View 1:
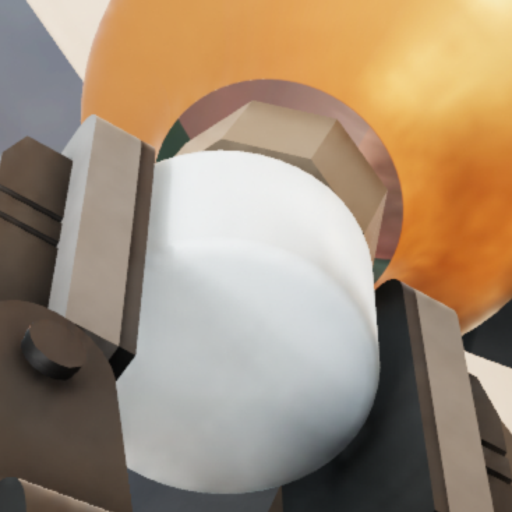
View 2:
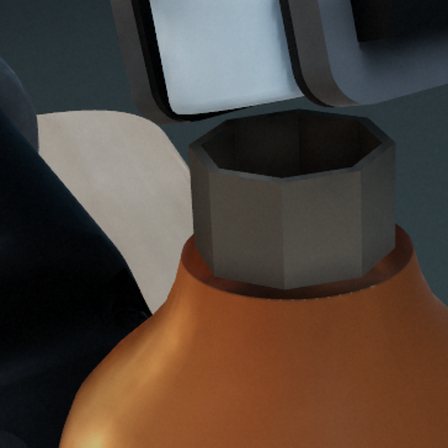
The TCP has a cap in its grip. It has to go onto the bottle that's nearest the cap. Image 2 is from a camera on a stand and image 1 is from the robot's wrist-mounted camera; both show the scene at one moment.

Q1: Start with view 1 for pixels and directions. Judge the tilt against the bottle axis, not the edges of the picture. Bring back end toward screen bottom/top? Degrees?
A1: Toward screen top, 11°

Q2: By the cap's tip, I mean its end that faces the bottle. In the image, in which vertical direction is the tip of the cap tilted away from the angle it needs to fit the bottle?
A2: Up

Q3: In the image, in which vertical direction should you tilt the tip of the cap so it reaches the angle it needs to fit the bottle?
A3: Down

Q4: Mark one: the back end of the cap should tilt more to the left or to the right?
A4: left

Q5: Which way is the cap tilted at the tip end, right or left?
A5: Left

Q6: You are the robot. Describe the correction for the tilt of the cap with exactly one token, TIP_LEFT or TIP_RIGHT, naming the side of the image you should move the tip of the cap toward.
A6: TIP_RIGHT

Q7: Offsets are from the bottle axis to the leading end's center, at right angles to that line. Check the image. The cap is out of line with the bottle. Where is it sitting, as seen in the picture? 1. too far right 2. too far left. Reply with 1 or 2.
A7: 2

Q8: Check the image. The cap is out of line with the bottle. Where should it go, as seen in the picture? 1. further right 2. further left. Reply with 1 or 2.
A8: 1

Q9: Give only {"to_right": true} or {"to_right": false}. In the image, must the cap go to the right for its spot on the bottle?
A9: {"to_right": true}
